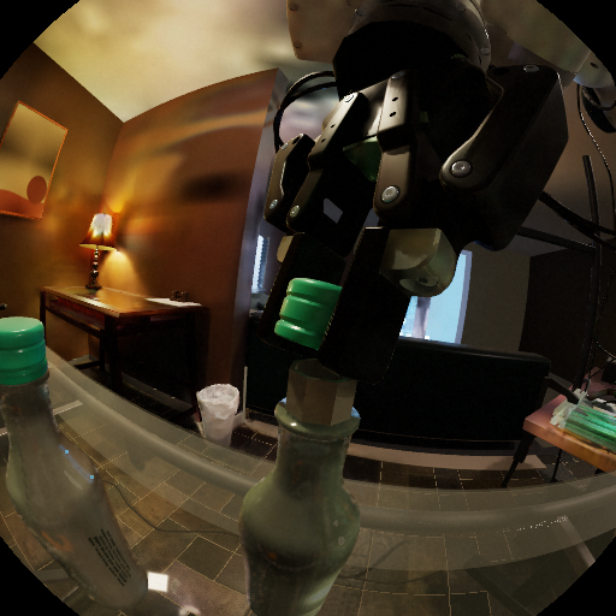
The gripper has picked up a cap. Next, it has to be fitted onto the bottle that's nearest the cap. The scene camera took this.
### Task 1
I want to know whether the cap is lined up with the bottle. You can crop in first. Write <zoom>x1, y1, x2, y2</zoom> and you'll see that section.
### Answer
<zoom>230, 270, 380, 420</zoom>
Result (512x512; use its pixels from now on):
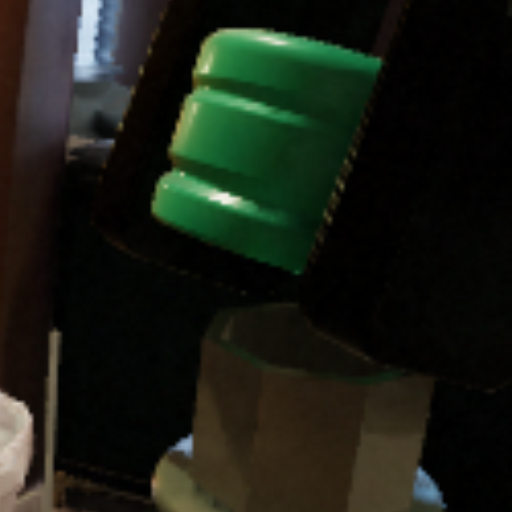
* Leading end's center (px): [293, 256]
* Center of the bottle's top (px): [322, 338]
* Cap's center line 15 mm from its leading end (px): [344, 90]
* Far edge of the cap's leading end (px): [294, 245]
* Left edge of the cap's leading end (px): [152, 212]
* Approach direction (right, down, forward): [-0.12, 0.99, 0.10]
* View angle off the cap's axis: 85°
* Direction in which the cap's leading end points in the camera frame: [-0.29, 0.96, -0.04]
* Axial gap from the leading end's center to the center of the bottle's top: 6.5 mm
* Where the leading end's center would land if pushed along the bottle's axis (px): [284, 327]
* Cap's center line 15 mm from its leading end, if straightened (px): [315, 83]
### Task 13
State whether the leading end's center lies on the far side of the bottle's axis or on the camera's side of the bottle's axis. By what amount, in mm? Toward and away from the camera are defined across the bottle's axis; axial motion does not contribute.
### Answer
Far side, 1.7 mm
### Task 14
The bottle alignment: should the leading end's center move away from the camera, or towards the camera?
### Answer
Towards
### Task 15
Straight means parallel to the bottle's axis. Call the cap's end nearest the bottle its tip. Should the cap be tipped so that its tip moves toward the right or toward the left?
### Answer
Its tip should move toward the right.
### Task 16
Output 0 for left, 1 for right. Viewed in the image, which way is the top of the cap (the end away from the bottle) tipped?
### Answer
1
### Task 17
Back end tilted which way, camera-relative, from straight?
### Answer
Away from the camera.
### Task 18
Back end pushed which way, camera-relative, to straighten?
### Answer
Toward the camera.
